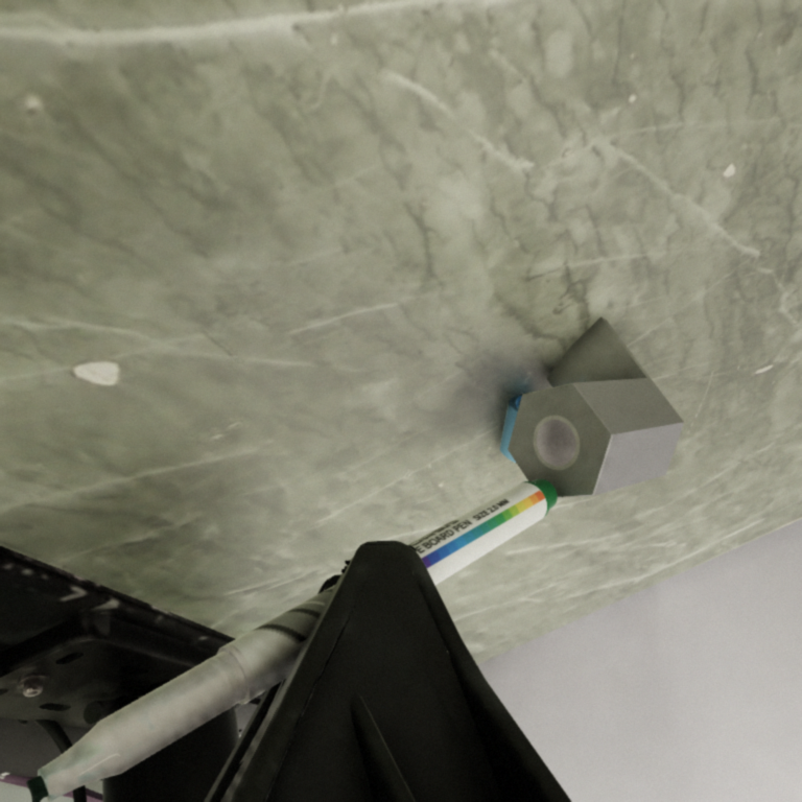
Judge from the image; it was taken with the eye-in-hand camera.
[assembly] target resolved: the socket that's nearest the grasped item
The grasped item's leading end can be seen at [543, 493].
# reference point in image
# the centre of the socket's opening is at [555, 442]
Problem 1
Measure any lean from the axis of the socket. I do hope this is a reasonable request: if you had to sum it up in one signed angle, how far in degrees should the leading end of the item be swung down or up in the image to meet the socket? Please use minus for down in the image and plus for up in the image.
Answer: -9.2°
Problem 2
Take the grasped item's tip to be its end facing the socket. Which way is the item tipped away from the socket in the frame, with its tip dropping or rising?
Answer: rising
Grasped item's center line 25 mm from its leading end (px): [491, 523]
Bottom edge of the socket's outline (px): [561, 465]
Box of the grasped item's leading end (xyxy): [530, 478, 558, 508]
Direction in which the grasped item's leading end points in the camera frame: [0.68, -0.20, 0.70]
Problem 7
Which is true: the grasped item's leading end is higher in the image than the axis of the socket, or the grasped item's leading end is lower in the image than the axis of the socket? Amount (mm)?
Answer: 12.9 mm lower
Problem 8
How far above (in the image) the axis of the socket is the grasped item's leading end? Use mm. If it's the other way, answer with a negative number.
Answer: -12.9
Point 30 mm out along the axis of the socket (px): [484, 455]
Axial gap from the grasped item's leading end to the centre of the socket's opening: 1.9 mm
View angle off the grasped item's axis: 36.9 deg
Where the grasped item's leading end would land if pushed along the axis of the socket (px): [548, 492]
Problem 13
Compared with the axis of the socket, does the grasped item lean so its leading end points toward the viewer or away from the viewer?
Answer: Away
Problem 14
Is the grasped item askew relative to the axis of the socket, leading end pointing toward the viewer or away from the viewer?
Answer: Away
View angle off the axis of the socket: 35.3 deg
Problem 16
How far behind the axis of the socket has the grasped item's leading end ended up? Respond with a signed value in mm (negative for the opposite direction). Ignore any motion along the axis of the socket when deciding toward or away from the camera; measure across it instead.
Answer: 6.6
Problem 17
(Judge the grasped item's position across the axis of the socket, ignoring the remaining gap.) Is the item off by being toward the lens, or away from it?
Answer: Away from the lens, 6.6 mm.
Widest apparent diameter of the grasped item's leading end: 33 px
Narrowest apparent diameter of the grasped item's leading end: 26 px
